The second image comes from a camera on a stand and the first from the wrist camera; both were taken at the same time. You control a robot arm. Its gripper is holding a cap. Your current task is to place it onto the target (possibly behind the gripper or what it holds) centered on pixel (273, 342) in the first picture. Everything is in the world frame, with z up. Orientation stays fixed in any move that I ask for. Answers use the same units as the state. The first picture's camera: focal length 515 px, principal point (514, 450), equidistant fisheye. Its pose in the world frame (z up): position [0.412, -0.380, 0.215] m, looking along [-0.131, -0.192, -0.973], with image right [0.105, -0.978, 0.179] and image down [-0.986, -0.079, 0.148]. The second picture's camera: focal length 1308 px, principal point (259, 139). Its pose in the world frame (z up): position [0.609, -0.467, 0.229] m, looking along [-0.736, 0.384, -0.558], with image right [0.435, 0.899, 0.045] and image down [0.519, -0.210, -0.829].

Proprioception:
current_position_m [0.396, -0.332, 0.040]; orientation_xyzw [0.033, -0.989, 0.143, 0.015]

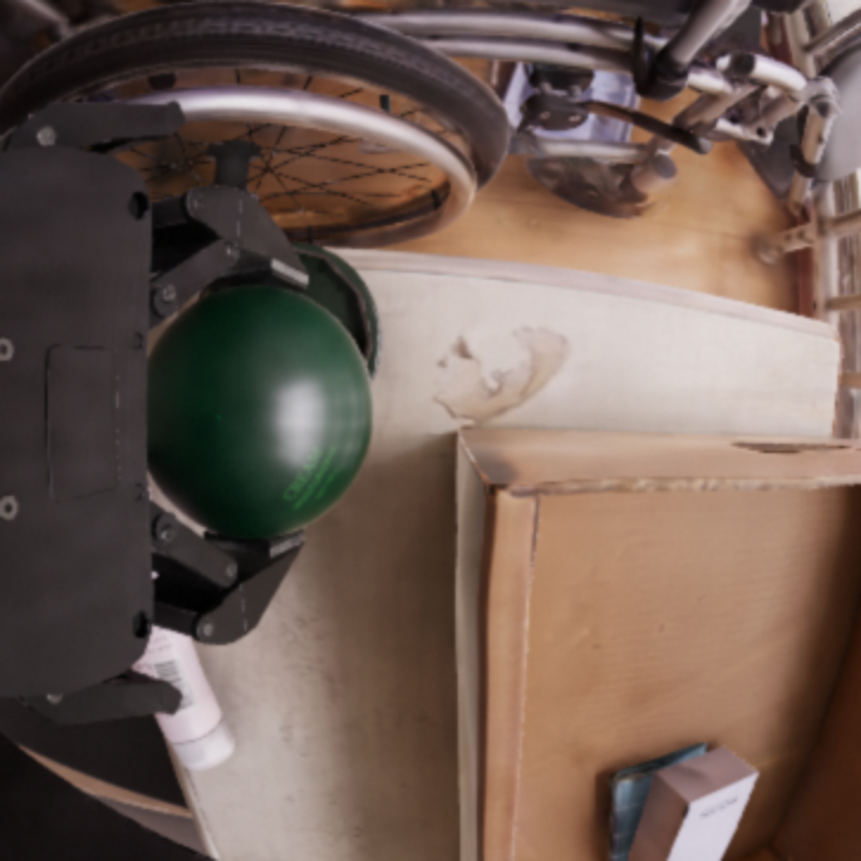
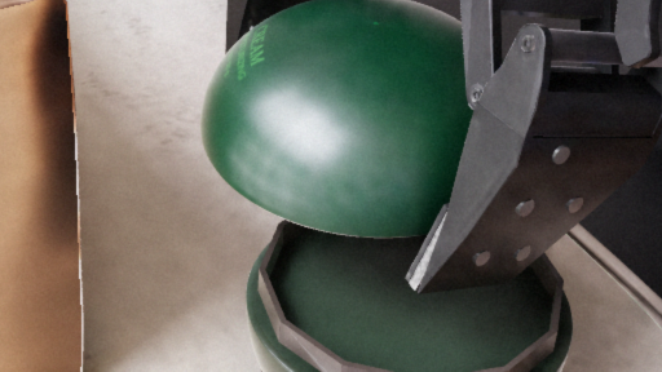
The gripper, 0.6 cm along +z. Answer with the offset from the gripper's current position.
[0.000, 0.000, 0.006]

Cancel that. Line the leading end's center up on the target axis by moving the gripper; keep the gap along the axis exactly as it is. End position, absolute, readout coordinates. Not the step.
[0.418, -0.329, 0.040]
